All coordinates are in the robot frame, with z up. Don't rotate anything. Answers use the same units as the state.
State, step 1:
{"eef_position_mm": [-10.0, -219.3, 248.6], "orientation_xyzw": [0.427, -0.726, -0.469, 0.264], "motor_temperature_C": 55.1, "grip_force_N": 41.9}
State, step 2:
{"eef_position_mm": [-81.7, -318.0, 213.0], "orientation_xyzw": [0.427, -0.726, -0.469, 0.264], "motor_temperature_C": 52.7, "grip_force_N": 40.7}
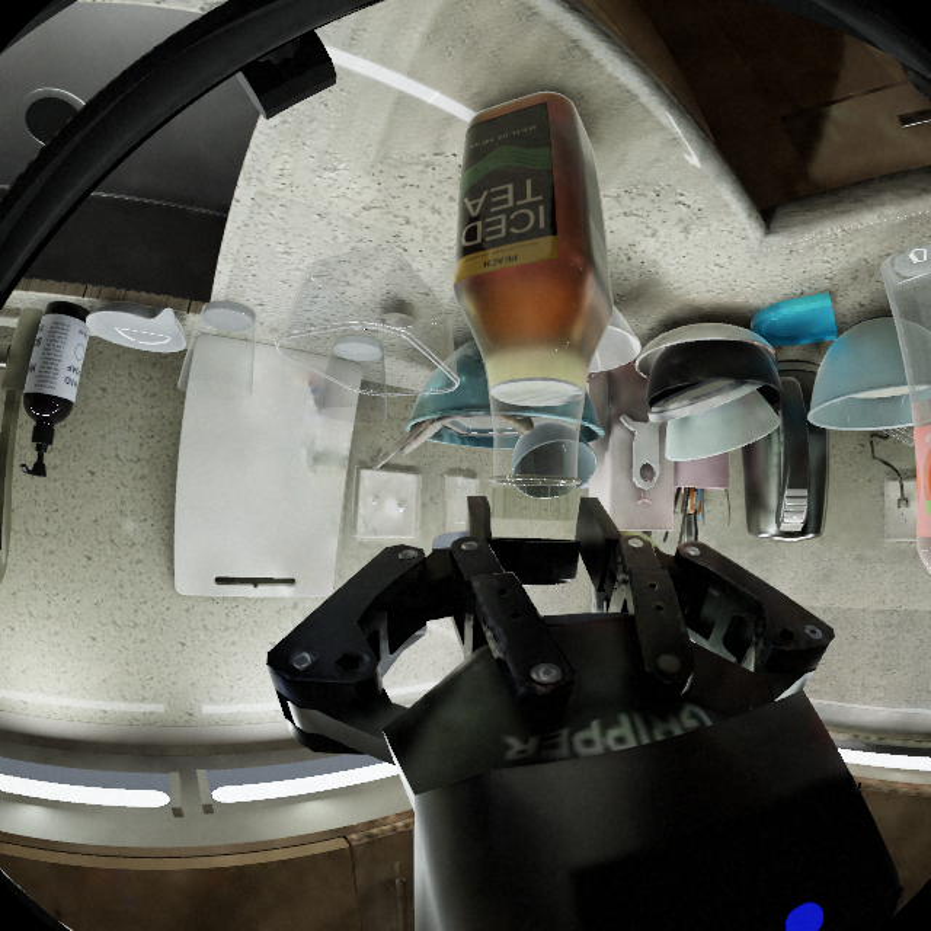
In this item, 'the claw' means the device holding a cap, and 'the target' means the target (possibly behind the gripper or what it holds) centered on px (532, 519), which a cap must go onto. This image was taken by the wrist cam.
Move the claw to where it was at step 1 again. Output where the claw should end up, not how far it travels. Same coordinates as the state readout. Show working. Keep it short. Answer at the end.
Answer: Now at [-81.7, -318.0, 213.0]
Move by [71.7, 98.7, 35.6]
x: -81.7 + 71.7 = -10.0
y: -318.0 + 98.7 = -219.3
z: 213.0 + 35.6 = 248.6
=> [-10.0, -219.3, 248.6]
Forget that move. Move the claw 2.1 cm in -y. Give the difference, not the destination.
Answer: [0.0, -21.0, 0.0]
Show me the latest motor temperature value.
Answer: 52.7 C
